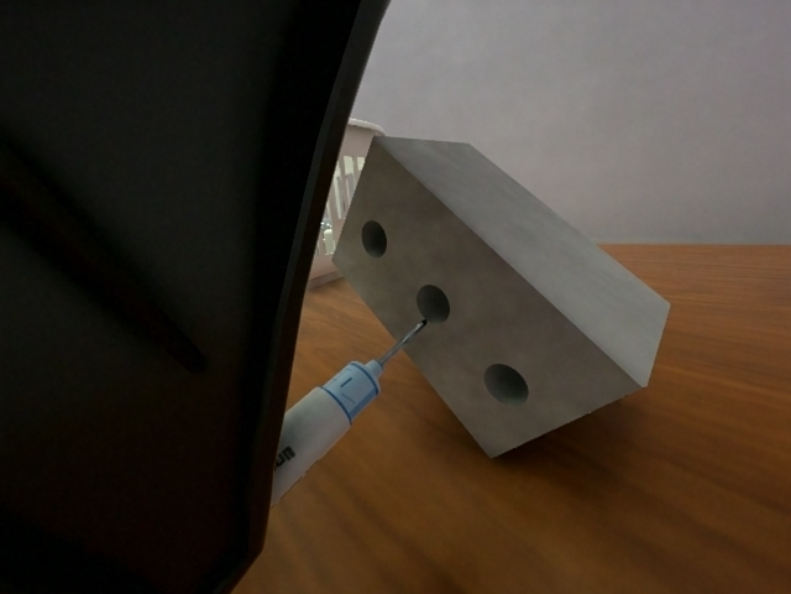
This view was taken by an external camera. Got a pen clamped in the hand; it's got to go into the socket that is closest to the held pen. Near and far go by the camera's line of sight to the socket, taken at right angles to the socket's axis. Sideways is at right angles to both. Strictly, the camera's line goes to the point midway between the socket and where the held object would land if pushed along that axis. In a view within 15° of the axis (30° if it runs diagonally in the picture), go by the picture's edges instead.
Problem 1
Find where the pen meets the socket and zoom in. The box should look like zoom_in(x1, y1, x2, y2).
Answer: zoom_in(310, 240, 460, 390)
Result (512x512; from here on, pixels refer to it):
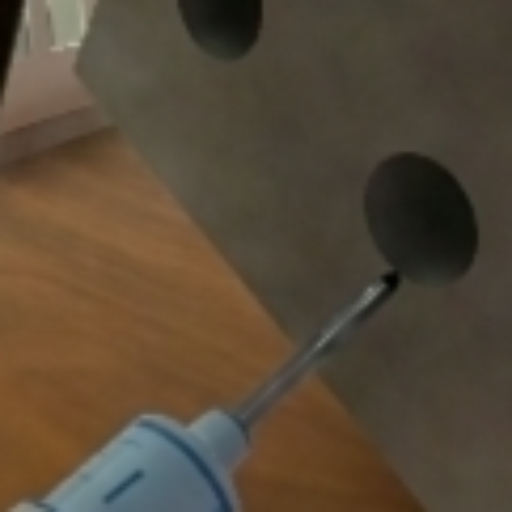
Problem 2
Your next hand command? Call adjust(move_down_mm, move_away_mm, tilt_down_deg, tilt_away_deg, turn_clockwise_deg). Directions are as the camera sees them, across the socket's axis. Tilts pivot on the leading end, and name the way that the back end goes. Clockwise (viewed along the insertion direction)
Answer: adjust(-3.0, -2.5, -11, -6, 0)
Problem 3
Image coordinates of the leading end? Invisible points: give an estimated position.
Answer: (396, 276)
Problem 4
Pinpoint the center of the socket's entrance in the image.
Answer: (418, 220)
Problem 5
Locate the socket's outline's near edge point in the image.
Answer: (466, 194)
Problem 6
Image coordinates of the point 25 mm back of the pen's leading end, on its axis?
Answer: (172, 485)
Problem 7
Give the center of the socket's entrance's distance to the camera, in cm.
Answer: 8.2 cm
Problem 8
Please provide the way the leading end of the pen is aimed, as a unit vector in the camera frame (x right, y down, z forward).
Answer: [0.64, -0.49, 0.60]
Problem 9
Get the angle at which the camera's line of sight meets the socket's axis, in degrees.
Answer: 43°
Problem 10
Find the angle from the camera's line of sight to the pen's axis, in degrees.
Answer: 52°
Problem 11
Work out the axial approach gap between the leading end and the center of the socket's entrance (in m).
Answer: 0.0025 m
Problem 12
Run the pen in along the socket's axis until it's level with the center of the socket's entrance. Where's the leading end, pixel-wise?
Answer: (416, 265)
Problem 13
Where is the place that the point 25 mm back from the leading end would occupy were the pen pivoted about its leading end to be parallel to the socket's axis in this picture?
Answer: (147, 413)
